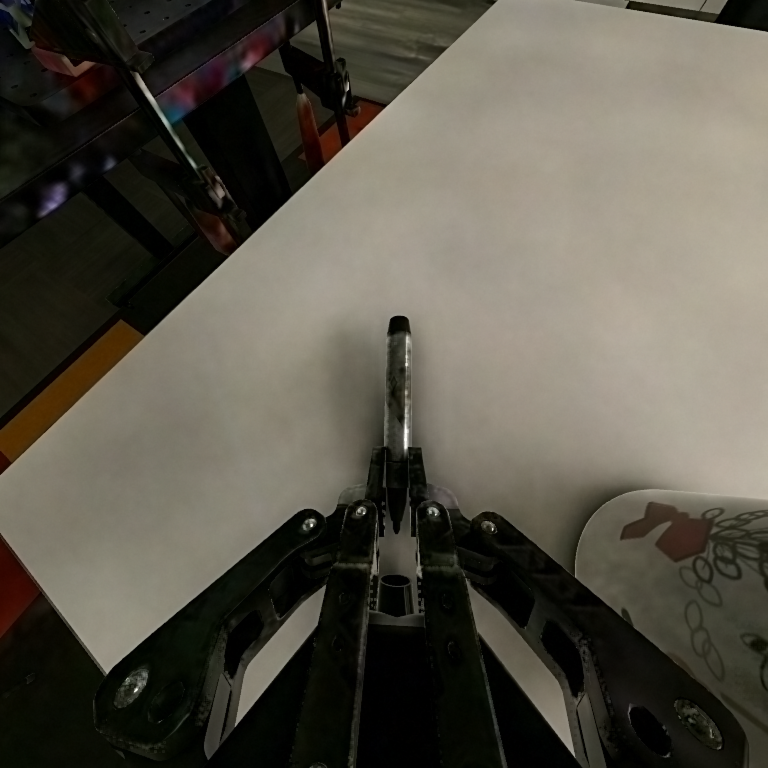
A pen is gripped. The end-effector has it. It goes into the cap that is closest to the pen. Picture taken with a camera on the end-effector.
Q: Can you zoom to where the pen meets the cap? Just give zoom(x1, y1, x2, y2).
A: zoom(350, 490, 490, 630)
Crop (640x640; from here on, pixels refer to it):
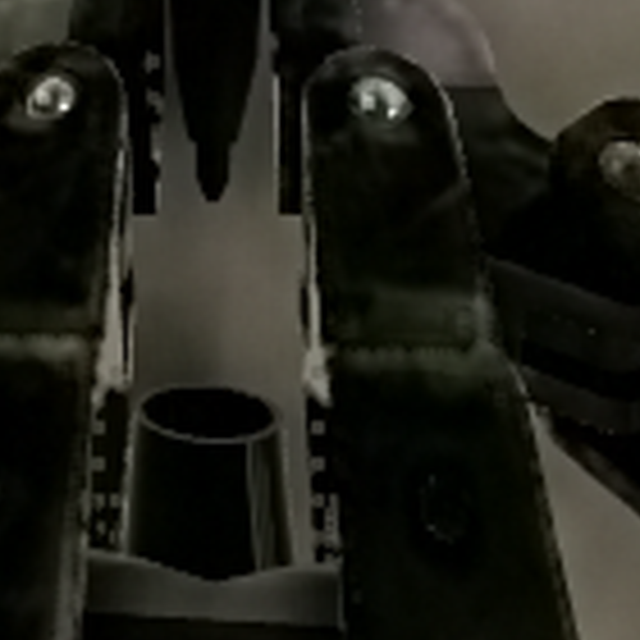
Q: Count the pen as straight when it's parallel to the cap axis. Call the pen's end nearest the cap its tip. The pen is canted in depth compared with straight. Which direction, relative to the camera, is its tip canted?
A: Away from the camera
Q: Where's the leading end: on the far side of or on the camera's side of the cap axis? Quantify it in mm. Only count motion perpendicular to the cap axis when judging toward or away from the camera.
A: far side, 5 mm
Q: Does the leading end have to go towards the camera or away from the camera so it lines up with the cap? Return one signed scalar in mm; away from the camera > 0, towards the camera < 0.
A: -5
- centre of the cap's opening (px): [207, 411]
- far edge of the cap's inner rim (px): [208, 387]
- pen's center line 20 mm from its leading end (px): [215, 13]
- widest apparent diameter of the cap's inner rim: 131 px
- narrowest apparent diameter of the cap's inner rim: 51 px
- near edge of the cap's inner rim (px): [207, 438]
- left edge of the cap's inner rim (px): [142, 407]
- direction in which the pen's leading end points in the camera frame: [-0.03, 0.98, -0.22]
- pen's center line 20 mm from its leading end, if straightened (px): [216, 11]
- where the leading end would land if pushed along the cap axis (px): [208, 395]
